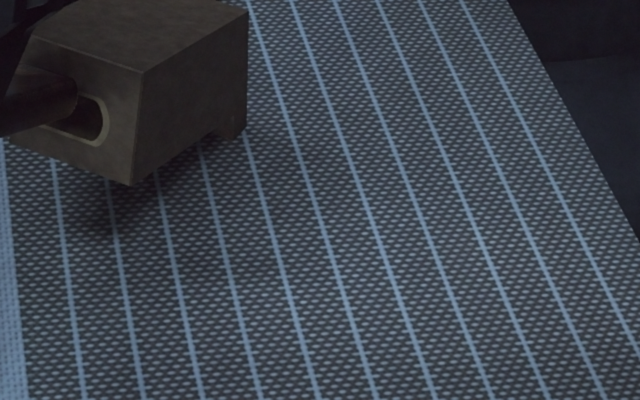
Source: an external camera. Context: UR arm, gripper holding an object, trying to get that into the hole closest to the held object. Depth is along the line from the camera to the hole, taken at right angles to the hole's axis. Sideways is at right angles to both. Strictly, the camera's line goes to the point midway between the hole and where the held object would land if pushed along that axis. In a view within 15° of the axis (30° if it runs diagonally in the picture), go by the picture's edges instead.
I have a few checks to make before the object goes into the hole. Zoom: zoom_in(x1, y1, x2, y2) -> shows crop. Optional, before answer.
zoom_in(0, 0, 210, 210)
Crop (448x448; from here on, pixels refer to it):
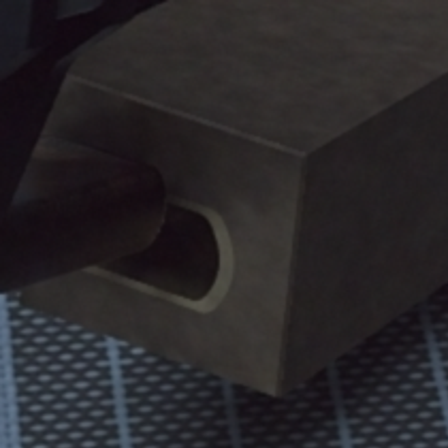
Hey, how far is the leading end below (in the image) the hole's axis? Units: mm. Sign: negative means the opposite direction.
-7.1
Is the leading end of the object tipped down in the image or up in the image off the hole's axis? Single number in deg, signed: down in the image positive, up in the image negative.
5
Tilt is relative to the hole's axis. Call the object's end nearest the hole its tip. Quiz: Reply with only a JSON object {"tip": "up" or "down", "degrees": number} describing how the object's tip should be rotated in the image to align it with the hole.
{"tip": "up", "degrees": 5}
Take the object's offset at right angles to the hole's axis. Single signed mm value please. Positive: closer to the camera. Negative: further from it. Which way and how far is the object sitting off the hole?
-1.2
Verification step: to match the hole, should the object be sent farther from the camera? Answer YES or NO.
NO
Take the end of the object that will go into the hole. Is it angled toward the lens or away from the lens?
Away from the lens
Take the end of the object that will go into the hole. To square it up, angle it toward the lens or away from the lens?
Toward the lens
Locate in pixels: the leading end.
[101, 189]
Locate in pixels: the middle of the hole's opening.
[145, 239]
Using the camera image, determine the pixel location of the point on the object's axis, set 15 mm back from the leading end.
[37, 208]
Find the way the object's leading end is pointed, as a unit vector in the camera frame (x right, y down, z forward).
[0.30, -0.20, 0.93]
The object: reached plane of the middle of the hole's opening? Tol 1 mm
Yes
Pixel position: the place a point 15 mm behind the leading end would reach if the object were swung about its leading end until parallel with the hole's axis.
[23, 231]
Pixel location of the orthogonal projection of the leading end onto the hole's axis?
[141, 241]
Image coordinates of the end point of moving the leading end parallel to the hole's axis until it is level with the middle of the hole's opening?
[105, 186]
